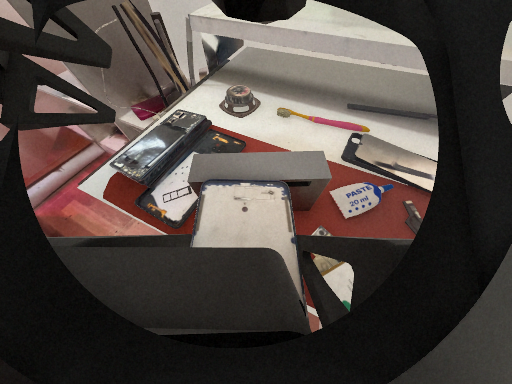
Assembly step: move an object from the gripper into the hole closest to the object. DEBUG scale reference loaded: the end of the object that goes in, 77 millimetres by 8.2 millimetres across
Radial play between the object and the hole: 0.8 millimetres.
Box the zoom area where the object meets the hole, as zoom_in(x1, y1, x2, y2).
zoom_in(100, 60, 370, 330)
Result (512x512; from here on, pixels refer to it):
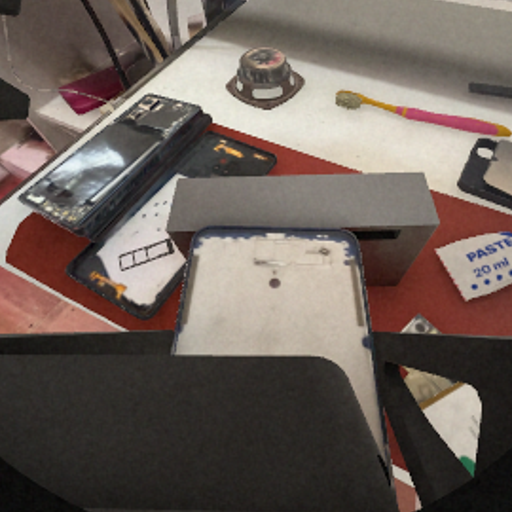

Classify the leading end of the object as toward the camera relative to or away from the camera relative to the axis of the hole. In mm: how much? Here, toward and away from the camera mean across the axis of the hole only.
Toward, 17.0 mm

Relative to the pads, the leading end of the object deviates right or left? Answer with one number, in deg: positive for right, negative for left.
0

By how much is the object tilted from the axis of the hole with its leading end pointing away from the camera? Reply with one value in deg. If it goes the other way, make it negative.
1

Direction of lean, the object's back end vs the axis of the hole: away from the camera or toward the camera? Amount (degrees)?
Toward, 1 degree

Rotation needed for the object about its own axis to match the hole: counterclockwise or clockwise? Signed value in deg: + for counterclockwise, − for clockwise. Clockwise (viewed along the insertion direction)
5

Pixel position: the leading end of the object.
(276, 230)

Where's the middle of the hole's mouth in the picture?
(326, 236)

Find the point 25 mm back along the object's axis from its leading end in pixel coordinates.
(276, 277)

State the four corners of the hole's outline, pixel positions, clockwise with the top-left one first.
(252, 233), (402, 229), (397, 239), (255, 243)

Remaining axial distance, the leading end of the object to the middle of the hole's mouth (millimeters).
6.3 mm

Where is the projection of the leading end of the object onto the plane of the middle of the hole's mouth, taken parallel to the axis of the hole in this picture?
(276, 220)

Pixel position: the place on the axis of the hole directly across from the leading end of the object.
(327, 246)
